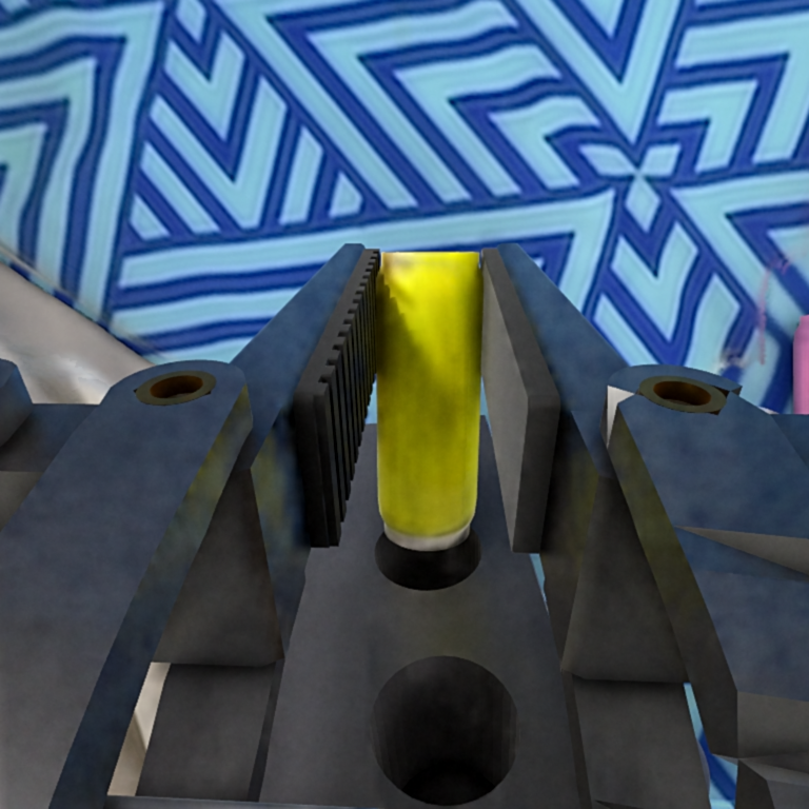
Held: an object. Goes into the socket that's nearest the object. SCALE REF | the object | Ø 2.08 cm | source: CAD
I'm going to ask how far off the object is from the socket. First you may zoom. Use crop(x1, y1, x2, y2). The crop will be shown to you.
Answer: crop(150, 170, 620, 640)
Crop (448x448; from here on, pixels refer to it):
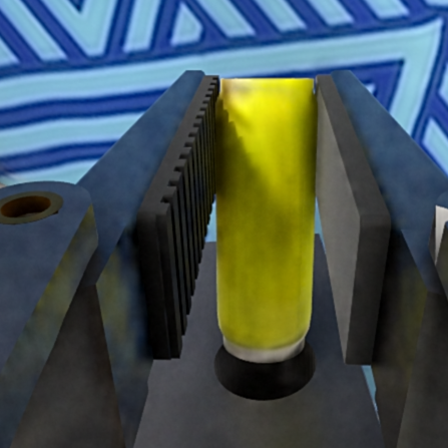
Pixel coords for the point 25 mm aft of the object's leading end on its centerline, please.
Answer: x=265, y=235
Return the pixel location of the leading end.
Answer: x=263, y=341
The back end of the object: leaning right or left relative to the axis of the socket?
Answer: Right
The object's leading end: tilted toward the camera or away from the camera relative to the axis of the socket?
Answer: Toward
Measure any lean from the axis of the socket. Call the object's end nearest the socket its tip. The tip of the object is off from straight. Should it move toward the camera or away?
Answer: away
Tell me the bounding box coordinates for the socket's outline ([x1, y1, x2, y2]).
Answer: [213, 327, 316, 400]
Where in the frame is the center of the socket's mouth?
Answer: x=264, y=360
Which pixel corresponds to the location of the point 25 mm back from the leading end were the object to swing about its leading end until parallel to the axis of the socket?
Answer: x=257, y=246
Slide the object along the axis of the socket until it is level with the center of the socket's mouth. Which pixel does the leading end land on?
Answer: x=264, y=359
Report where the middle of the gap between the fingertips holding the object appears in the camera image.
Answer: x=266, y=124
